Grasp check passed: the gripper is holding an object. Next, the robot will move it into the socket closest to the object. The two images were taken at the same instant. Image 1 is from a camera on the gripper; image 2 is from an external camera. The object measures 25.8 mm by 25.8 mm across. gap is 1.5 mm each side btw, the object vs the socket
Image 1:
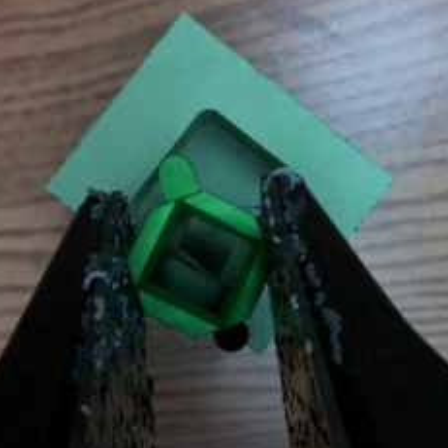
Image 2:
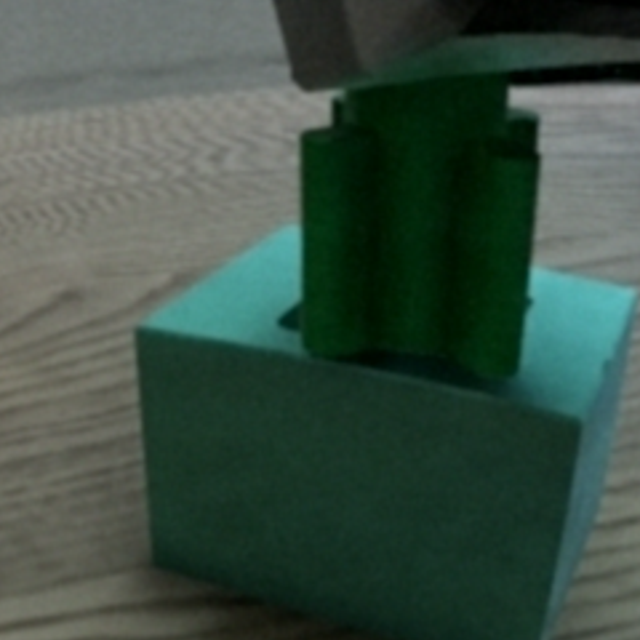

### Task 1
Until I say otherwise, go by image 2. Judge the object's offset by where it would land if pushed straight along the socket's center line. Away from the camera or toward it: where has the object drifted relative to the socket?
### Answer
Toward it
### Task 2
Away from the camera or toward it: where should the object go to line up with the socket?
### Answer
Away from it
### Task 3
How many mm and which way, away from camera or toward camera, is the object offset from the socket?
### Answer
10.2 mm toward the camera.
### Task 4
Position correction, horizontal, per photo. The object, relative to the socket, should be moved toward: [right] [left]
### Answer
Left
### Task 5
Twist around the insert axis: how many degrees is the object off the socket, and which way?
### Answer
12°, counterclockwise
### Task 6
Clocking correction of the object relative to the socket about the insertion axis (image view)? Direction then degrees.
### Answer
CW 12 deg
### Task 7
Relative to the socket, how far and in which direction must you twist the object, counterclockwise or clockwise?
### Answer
Twist it 12° clockwise.
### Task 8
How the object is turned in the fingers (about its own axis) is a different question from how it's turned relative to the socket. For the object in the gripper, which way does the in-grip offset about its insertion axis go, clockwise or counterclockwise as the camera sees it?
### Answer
clockwise
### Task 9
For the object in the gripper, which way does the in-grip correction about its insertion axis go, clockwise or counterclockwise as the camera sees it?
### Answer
counterclockwise
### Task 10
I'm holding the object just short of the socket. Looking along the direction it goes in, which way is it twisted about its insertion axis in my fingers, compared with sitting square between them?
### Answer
Clockwise
